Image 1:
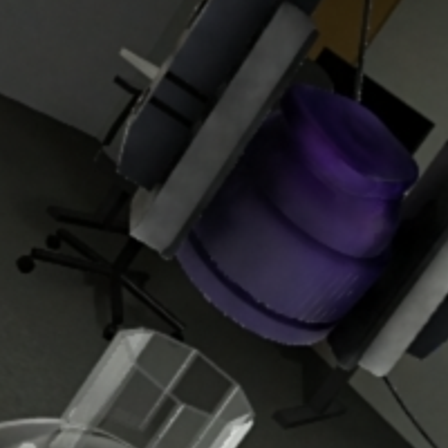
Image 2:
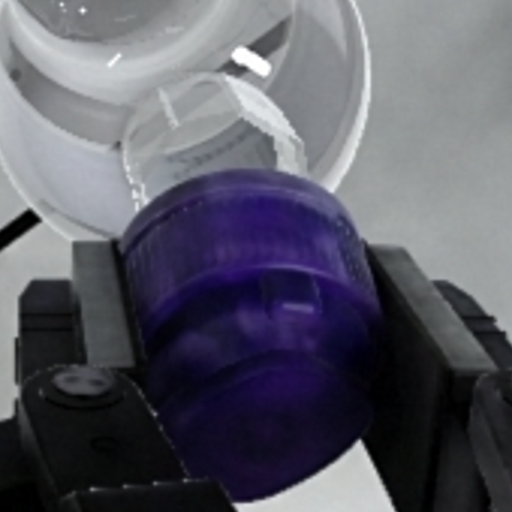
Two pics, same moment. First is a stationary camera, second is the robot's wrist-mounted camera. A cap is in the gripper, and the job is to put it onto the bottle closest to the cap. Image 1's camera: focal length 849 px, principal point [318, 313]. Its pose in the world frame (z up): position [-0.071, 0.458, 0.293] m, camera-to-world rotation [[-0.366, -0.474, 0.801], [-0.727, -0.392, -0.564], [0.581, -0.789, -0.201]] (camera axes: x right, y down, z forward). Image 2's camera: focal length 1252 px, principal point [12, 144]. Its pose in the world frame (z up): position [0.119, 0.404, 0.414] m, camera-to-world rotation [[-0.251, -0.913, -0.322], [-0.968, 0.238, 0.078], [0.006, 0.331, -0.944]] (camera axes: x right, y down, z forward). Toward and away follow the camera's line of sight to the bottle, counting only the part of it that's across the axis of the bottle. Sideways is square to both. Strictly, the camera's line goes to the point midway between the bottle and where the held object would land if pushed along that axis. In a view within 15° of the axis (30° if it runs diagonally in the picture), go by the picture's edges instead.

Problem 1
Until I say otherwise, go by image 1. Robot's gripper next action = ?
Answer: Tilt the cap's tail end 4° to the left and 18° further from the camera, pivoting on its leading end. Move the cap 0.15 cm to the right and 0.13 cm further from the camera. Then slide it straight on.
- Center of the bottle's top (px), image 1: [188, 374]
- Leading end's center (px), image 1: [253, 267]
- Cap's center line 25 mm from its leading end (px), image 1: [349, 153]
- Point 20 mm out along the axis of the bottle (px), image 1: [256, 278]
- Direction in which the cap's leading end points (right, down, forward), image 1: [-0.60, 0.64, 0.49]
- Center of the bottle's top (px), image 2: [222, 195]
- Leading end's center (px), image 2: [235, 263]
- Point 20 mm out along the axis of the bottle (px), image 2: [247, 252]
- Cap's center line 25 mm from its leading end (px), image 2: [264, 414]
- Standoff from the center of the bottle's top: 2.15 cm
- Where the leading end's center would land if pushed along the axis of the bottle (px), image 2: [209, 201]
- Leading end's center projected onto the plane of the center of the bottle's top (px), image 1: [179, 371]
